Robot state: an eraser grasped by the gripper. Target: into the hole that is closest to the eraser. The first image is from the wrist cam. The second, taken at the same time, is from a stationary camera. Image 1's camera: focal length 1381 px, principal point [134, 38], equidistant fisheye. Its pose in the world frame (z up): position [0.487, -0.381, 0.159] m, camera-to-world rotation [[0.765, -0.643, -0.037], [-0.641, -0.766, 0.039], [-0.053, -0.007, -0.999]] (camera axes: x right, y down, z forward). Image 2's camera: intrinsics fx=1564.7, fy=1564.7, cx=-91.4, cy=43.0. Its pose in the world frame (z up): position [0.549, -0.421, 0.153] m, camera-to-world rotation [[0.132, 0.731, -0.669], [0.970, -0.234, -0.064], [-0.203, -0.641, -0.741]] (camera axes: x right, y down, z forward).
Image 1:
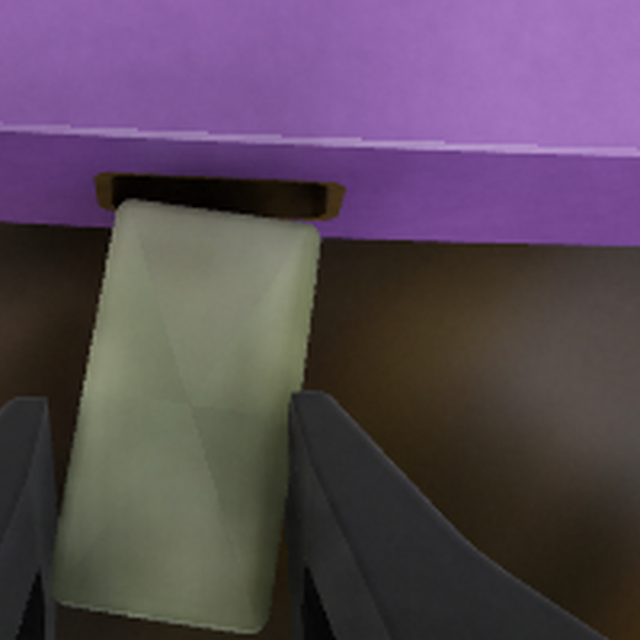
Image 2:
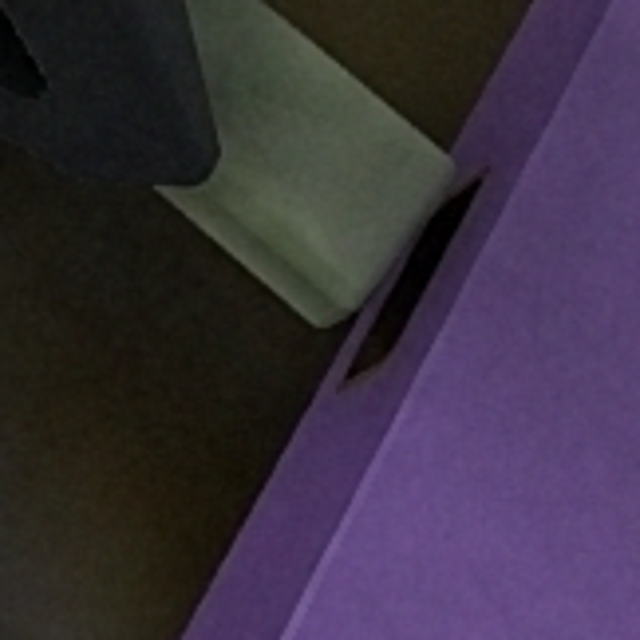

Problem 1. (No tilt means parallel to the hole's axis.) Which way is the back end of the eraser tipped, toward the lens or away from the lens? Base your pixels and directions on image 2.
Away from the lens
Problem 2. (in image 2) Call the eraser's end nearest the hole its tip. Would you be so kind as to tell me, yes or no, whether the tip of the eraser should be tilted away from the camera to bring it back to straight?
Yes
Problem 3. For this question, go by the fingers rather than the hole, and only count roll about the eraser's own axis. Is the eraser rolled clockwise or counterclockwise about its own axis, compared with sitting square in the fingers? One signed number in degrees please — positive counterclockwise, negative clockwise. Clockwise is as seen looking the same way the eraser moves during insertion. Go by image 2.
+1
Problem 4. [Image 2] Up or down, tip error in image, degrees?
Down 5°
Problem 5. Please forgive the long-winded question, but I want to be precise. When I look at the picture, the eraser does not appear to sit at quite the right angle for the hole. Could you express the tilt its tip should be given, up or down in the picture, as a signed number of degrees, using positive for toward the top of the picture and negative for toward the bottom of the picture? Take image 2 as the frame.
+5°
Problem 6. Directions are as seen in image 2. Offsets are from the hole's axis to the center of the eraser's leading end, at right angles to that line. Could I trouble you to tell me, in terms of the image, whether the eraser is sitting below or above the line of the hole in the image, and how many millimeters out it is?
Above, 1.1 mm
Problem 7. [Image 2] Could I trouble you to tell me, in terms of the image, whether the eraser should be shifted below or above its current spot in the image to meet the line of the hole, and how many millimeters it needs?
Below, 1.1 mm
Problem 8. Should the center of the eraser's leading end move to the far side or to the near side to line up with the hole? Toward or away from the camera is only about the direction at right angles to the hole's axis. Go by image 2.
far side
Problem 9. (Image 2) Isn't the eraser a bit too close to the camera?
Yes
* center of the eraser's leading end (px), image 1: [219, 220]
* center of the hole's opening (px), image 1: [219, 197]
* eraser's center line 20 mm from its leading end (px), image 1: [185, 435]
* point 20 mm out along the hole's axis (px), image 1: [209, 408]
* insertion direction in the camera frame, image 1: [0.06, -0.89, 0.45]
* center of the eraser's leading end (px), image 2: [394, 250]
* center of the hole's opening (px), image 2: [413, 279]
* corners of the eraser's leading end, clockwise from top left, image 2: [425, 192], [467, 163], [359, 314], [319, 338]
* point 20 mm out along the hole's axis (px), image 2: [219, 143]
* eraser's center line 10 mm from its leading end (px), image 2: [302, 172]
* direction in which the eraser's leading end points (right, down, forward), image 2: [0.75, 0.65, -0.15]
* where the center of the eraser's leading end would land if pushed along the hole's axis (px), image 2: [425, 272]
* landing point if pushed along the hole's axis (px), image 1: [221, 188]
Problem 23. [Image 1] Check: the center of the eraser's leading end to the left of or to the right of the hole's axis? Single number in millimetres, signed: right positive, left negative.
+0.2
